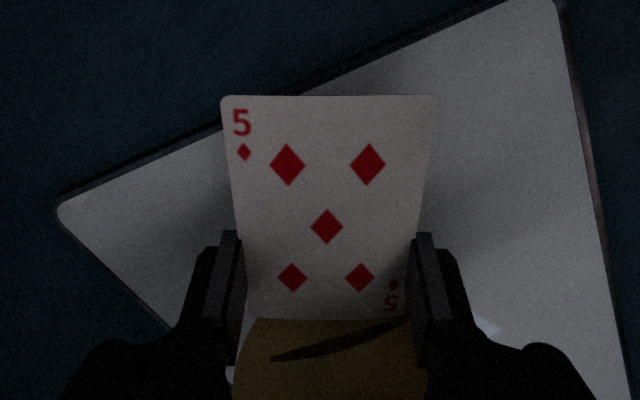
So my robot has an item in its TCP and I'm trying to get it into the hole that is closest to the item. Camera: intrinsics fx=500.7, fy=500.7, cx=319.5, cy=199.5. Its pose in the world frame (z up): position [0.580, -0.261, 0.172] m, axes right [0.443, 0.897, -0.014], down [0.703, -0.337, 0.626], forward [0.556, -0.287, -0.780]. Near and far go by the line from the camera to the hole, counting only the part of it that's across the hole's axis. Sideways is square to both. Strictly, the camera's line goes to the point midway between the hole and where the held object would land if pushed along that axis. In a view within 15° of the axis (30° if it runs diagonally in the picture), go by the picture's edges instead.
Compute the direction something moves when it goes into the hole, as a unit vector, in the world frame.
[1.00, 0.00, 0.00]
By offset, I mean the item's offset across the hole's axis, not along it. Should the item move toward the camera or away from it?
toward
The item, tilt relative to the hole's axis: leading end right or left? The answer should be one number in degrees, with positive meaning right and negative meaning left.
-23
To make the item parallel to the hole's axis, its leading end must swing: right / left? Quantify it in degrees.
23° right
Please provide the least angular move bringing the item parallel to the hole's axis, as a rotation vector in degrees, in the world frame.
[0, 1, 26]
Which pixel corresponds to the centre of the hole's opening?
(340, 343)
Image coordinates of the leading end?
(325, 318)
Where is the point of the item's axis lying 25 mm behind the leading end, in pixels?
(326, 267)
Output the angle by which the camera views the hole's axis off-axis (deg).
42
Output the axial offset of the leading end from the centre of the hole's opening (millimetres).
14
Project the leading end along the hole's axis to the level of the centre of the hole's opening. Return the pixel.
(341, 339)
